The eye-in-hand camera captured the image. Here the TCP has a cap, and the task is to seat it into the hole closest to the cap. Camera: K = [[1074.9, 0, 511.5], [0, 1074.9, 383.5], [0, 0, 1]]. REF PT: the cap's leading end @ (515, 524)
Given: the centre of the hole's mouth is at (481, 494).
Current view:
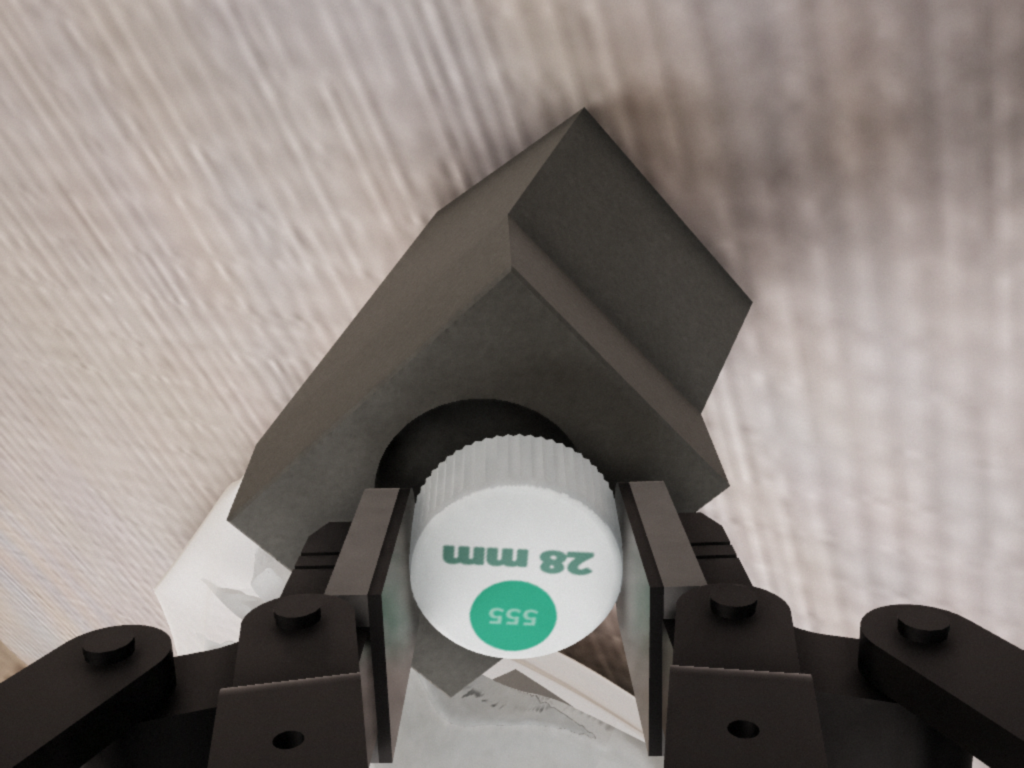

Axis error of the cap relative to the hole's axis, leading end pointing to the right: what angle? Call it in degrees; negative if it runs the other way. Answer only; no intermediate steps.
1

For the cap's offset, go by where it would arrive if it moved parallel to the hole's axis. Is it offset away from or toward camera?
Away

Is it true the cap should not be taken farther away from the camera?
Yes

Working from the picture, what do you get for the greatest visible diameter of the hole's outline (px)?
213

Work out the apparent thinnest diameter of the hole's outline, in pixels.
182

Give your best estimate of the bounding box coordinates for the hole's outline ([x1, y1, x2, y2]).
[374, 399, 587, 582]

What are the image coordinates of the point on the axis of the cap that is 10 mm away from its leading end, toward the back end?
(516, 562)

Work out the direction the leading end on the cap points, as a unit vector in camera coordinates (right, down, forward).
[-0.01, -0.43, 0.90]

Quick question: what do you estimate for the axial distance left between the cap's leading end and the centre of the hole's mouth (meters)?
0.0042

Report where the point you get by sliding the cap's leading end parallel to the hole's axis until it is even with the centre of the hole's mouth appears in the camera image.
(514, 509)

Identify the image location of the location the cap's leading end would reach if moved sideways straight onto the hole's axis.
(481, 509)
